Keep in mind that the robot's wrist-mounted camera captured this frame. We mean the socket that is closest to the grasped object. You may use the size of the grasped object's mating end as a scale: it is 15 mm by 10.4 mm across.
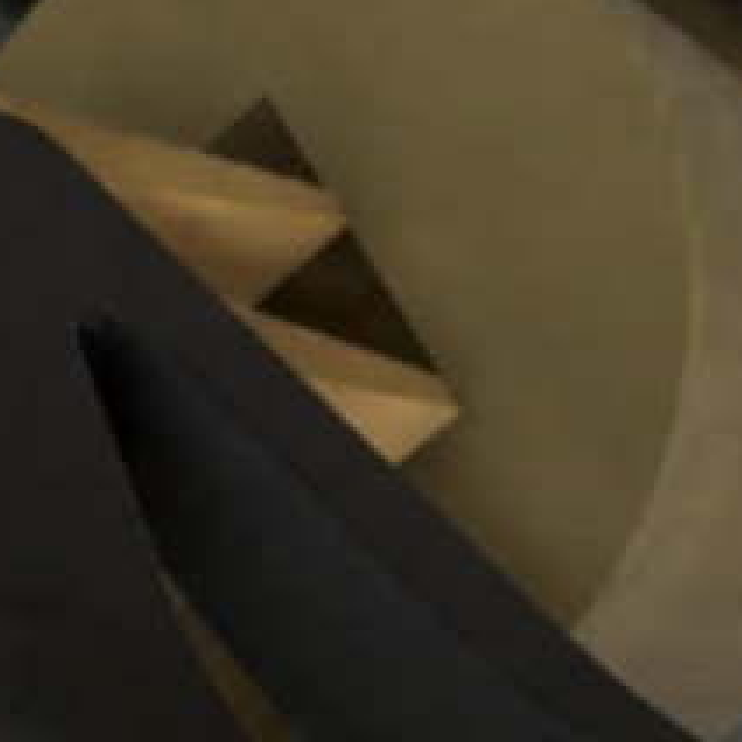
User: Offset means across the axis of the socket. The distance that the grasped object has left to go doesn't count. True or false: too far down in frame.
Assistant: True
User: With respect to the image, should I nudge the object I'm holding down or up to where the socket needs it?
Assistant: up
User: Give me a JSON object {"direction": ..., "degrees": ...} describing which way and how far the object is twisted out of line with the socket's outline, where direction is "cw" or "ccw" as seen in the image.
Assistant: {"direction": "cw", "degrees": 2}
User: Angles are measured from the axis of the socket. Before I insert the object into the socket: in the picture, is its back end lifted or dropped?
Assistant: Dropped
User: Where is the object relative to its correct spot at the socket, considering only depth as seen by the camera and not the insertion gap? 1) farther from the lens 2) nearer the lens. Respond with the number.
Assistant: 2
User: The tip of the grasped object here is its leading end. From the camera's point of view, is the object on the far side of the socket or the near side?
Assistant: The near side
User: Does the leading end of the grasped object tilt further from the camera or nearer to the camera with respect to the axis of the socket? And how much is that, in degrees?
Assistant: 2° nearer
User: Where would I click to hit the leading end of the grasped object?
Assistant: x=325, y=355
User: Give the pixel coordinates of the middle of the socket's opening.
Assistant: x=247, y=322
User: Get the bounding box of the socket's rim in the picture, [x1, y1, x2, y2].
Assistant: [70, 92, 447, 558]
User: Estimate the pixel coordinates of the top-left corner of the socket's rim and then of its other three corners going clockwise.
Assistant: x=70, y=269, x=266, y=92, x=447, y=383, x=228, y=558
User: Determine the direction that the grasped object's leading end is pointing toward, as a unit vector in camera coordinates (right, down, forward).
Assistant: [0.57, 0.11, 0.81]
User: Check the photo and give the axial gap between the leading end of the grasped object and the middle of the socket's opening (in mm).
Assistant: 1.3
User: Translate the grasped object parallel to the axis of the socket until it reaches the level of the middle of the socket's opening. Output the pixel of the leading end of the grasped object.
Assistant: x=337, y=358
